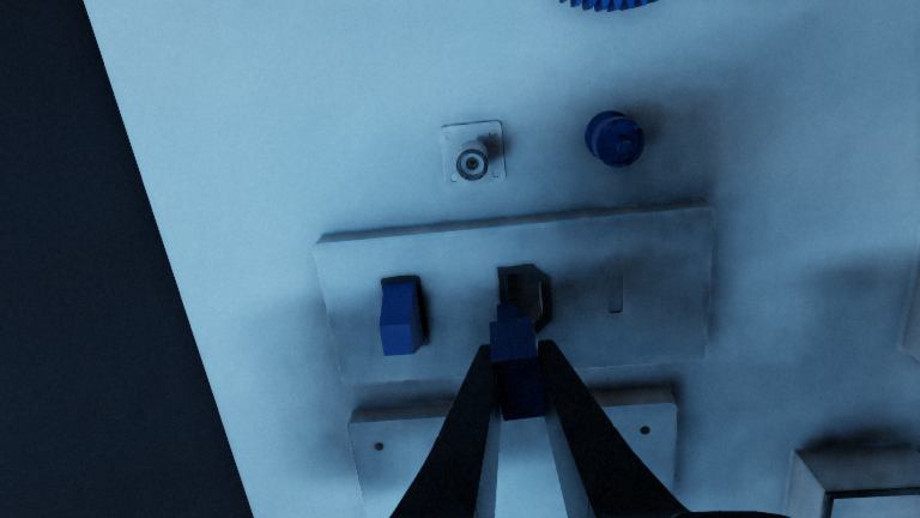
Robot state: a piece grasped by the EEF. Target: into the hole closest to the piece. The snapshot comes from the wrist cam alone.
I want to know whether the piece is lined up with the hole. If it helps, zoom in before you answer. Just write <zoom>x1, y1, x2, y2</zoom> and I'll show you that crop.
<zoom>400, 210, 610, 420</zoom>
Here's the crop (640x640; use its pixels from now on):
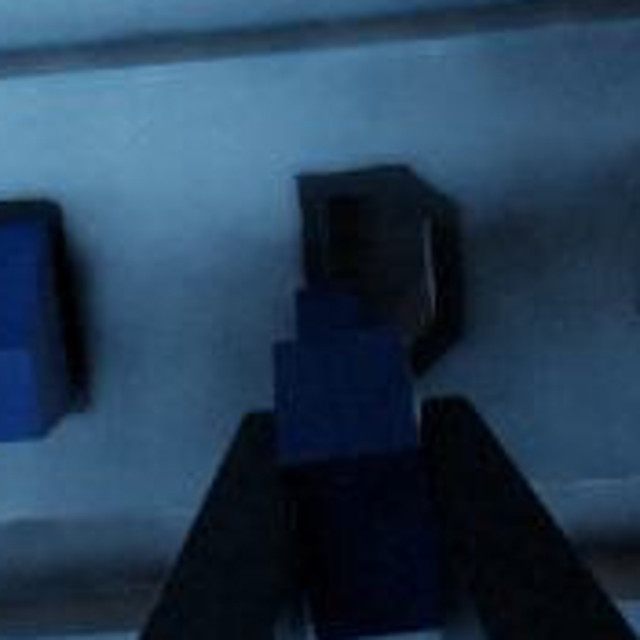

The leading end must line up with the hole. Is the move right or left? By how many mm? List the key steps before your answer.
Leading end at [347, 351], hole at [383, 277]
Gap along the axis ≈ 5.6 mm
Pushed straight in, it lands at [345, 324]
Its miss has a component of 44.1 px left
Scale that way ≈ 10.02 px/mm
Offset = 44.1 / 10.02 = 4.4 mm
So: 4.4 mm right

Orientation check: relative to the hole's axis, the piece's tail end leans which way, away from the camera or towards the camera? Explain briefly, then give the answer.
If it were straight, the piece would be seen about 29° from end-on
It's seen about 38° from end-on
Its tail end leans 38 - 29 = 9° away from the camera, so its leading end points towards the camera
So: Away

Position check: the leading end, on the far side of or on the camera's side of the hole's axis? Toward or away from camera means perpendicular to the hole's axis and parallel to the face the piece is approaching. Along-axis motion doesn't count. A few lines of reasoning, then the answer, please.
Leading end at [347, 351], hole at [383, 277]
Gap along the axis ≈ 5.6 mm
Pushed straight in, it lands at [345, 324]
Its miss has a component of 42.3 px away from the camera
Scale that way ≈ 8.93 px/mm
Offset = 42.3 / 8.93 = 4.7 mm
So: Far side

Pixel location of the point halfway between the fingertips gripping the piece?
[343, 442]

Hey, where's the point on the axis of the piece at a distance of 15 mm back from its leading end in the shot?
[357, 455]

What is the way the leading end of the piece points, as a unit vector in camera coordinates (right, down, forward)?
[0.03, -0.52, 0.85]

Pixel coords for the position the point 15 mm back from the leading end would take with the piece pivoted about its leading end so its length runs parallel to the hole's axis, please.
[356, 432]

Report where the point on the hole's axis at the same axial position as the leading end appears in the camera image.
[387, 303]
